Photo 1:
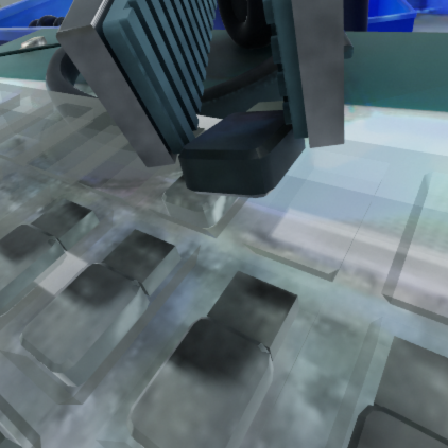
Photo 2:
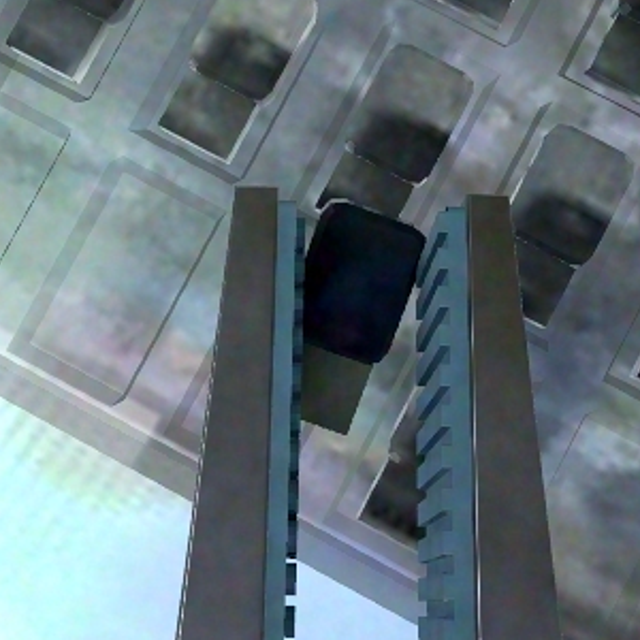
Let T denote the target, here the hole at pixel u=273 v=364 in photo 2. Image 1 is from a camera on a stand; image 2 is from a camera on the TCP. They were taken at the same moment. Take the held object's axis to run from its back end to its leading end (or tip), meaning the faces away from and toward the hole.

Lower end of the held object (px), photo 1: (262, 157)
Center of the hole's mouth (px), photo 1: (320, 200)
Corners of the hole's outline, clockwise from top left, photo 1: (310, 148), (389, 163), (335, 276), (241, 242)
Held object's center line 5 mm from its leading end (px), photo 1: (257, 130)
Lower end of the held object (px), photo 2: (340, 310)
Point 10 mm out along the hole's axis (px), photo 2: (269, 366)
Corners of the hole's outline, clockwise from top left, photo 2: (270, 234), (384, 294), (276, 497), (162, 435)
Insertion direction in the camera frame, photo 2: [0.02, 0.08, 1.00]
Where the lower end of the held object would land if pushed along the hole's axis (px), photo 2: (340, 313)
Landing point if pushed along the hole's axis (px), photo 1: (274, 229)
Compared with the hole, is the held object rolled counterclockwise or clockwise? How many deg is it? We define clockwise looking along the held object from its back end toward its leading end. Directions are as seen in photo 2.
Counterclockwise, 8.1°
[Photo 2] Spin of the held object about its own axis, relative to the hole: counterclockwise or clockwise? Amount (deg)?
Counterclockwise, 8.1°
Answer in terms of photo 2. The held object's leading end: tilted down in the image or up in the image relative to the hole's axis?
Up
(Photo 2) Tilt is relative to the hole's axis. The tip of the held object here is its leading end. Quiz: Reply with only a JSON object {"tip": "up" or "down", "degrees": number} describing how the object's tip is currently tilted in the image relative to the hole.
{"tip": "up", "degrees": 12.8}
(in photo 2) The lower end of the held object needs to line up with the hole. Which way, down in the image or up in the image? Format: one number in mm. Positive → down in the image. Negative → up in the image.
7.8
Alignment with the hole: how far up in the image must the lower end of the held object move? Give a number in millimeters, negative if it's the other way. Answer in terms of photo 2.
-7.8
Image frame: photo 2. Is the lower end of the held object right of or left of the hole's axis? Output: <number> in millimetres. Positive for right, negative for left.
10.2
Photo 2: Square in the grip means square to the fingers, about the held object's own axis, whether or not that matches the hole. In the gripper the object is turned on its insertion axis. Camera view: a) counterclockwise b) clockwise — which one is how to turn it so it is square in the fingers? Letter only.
a
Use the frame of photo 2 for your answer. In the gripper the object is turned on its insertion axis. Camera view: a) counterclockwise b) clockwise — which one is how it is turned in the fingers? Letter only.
b
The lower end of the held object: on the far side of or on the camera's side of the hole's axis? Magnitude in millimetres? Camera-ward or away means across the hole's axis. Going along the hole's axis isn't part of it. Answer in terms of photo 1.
Camera's side, 7.6 mm
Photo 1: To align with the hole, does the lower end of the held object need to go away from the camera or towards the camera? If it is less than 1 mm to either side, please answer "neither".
Away
